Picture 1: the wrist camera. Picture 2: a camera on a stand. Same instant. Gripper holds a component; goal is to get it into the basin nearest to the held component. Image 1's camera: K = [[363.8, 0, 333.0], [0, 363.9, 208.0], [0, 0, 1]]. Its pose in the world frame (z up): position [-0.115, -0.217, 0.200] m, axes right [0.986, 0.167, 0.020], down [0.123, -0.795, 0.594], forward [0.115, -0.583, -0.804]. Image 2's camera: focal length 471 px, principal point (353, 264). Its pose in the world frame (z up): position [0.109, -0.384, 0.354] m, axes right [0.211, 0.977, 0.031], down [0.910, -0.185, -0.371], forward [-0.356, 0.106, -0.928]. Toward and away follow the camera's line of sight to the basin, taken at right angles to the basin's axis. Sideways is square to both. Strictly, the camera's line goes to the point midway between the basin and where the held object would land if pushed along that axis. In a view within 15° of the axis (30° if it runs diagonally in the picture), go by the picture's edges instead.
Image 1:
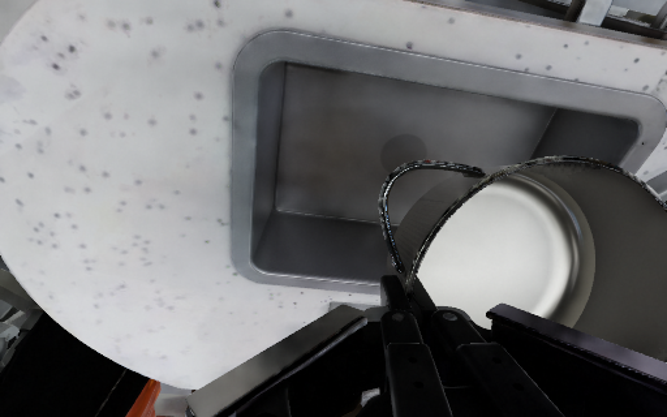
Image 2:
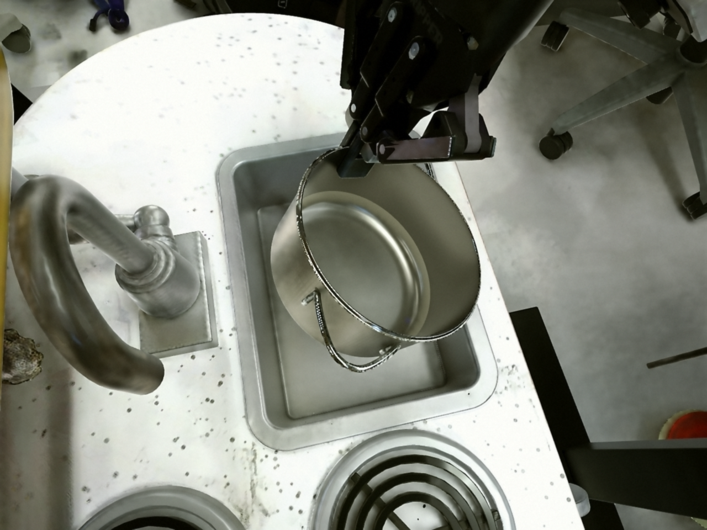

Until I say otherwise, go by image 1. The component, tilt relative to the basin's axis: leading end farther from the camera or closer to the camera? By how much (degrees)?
24° farther
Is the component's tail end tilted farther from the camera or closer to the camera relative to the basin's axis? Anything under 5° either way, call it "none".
Closer
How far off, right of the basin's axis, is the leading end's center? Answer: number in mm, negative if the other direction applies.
18.2
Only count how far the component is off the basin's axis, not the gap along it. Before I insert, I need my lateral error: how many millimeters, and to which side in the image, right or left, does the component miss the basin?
18.2 mm, right
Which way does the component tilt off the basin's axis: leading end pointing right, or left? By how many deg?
17° left
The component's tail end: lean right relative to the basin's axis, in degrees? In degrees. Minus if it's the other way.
17
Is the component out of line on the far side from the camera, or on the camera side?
On the far side from the camera, 19.6 mm.
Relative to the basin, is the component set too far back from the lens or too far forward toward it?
Too far back from the lens, 19.6 mm.
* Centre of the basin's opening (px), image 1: (423, 208)
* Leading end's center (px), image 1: (480, 266)
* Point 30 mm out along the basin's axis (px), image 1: (433, 237)
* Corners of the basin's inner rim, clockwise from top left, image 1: (260, 56), (650, 122), (522, 300), (250, 272)
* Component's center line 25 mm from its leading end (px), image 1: (504, 280)
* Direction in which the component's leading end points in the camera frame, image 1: [-0.10, -0.14, 0.99]
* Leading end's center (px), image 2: (347, 276)
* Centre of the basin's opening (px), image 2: (345, 265)
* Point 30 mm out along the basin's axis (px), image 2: (346, 250)
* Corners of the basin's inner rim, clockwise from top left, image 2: (228, 164), (406, 135), (483, 385), (266, 433)
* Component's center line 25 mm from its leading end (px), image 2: (366, 261)
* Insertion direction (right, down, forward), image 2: [-0.03, 0.37, 0.93]
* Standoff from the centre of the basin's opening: 46.1 mm
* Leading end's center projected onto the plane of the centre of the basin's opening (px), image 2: (346, 297)
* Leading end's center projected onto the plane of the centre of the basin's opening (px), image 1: (457, 218)
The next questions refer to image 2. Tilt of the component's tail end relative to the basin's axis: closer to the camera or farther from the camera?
Farther
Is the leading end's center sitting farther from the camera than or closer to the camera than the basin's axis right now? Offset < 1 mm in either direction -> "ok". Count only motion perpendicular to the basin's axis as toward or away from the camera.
Closer
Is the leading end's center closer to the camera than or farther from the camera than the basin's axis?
Closer
